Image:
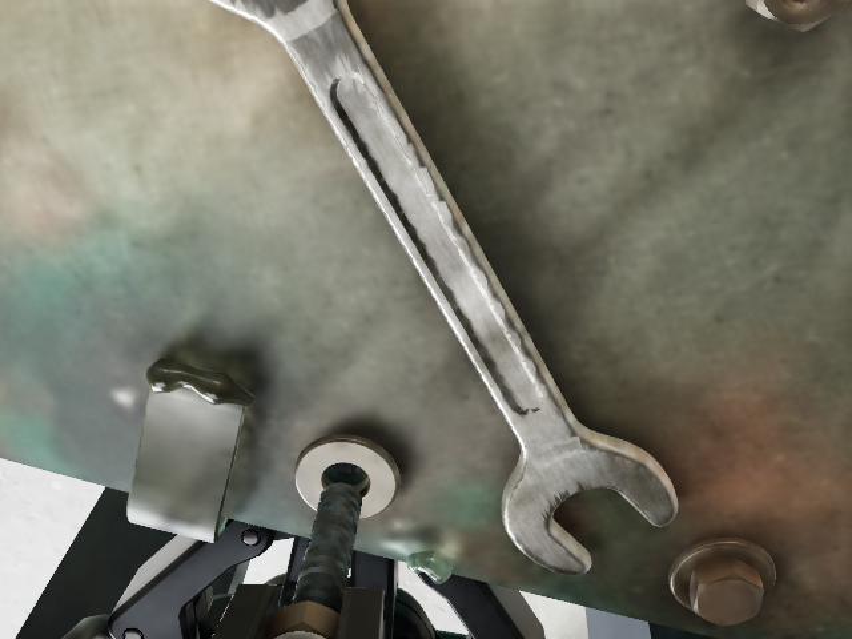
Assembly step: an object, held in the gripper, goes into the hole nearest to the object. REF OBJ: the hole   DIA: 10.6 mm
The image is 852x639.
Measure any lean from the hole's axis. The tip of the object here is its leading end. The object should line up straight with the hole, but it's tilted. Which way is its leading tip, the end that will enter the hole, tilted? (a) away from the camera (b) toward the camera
a

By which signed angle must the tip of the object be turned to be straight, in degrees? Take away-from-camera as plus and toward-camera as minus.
-5.3°

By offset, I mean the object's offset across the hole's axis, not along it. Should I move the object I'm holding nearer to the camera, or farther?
I should move it farther.

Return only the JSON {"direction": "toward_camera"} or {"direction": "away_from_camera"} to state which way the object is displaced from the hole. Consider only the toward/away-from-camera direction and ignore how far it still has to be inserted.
{"direction": "toward_camera"}
